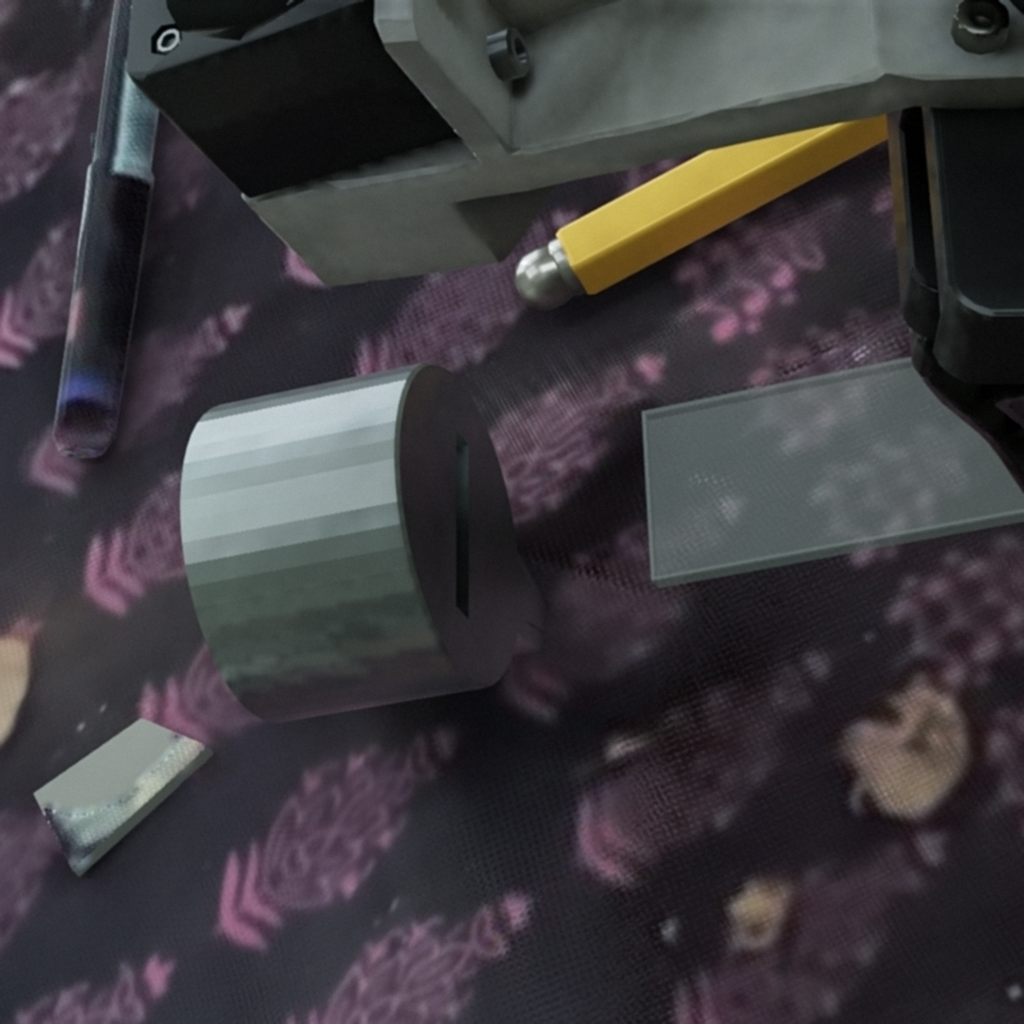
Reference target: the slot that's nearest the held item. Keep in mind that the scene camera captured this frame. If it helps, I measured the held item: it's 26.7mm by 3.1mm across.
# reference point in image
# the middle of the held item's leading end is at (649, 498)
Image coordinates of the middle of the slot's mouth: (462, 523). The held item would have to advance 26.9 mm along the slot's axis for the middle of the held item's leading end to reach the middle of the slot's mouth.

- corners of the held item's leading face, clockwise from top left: (641, 410), (648, 420), (657, 588), (650, 580)
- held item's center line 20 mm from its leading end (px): (786, 472)
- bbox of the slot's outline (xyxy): [456, 429, 468, 619]
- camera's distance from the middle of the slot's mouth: 41.4 cm
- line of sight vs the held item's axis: 75°
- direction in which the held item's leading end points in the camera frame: [-0.94, 0.18, 0.30]
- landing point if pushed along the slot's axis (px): (471, 532)
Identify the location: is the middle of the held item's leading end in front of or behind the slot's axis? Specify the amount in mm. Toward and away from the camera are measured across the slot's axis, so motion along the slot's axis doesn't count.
behind, 3.4 mm
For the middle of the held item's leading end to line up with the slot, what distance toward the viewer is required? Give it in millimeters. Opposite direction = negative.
3.4
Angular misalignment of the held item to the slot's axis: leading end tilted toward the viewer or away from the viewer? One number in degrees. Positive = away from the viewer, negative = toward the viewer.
-1
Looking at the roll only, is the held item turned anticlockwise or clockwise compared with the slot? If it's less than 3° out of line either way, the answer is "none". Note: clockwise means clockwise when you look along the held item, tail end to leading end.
none
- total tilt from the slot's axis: 1°
